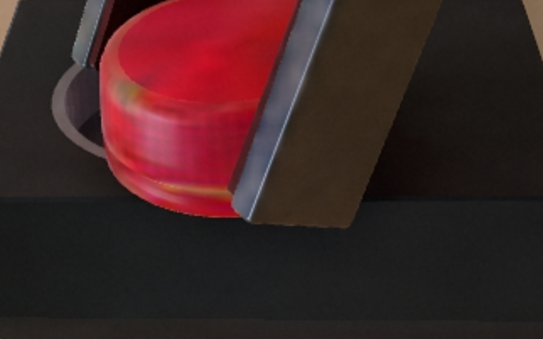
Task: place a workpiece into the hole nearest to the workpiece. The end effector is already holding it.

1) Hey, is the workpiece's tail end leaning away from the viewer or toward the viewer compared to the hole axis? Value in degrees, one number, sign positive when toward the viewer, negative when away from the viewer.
1
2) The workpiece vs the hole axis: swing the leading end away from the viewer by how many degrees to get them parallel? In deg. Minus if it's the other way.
-1
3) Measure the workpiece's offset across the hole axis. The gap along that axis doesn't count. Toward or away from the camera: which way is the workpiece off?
Toward the camera
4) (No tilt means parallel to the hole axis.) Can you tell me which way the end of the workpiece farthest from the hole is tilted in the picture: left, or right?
Left
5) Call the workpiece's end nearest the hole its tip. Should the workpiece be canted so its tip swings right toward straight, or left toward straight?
Left
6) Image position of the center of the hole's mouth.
(192, 92)
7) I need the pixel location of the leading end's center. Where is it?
(237, 138)
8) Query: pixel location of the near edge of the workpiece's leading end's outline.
(243, 218)
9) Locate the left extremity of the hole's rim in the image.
(64, 98)
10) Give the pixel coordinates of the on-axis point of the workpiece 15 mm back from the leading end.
(230, 55)
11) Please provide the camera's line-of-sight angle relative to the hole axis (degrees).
60°
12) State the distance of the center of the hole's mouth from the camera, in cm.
23.4 cm
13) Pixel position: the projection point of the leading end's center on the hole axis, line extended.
(192, 87)
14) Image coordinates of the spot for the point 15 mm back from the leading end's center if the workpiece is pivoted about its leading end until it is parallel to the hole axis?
(234, 54)
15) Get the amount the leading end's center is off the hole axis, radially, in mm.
17.9 mm
